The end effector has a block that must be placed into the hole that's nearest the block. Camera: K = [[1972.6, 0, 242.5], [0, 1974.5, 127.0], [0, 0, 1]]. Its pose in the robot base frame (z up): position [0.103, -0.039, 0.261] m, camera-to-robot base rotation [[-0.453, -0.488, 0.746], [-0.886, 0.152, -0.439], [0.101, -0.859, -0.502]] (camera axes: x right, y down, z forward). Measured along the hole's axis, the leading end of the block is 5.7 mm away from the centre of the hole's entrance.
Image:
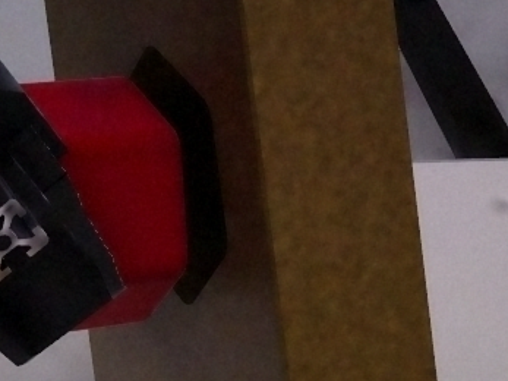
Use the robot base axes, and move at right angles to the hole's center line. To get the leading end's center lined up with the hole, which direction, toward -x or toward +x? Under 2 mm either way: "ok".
ok

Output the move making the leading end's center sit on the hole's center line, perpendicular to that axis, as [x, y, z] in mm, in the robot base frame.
[1.0, 0.0, 3.0]

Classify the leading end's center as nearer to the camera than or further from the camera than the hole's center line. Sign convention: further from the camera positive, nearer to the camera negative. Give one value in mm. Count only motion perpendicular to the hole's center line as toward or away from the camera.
0.9

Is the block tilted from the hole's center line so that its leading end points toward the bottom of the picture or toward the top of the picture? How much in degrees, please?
4 degrees down

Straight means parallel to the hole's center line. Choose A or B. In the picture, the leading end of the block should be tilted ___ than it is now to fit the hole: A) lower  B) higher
B

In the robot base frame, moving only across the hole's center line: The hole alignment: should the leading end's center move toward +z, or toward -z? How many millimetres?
3.0 mm +z

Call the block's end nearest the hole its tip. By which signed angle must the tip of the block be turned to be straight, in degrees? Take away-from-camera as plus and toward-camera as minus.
-2°

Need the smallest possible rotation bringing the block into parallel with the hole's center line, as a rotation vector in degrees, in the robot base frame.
[-5, 0, 1]

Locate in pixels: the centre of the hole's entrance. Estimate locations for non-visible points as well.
[168, 175]

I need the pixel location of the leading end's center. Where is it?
[140, 197]

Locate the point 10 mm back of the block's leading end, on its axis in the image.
[88, 203]

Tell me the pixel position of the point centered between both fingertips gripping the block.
[22, 228]

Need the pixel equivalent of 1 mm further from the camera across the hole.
2.3

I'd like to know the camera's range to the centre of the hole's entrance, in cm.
34.7 cm

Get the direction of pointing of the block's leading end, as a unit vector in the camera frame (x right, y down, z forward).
[0.88, -0.08, 0.47]

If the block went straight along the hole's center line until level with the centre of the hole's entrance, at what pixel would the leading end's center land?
[169, 192]
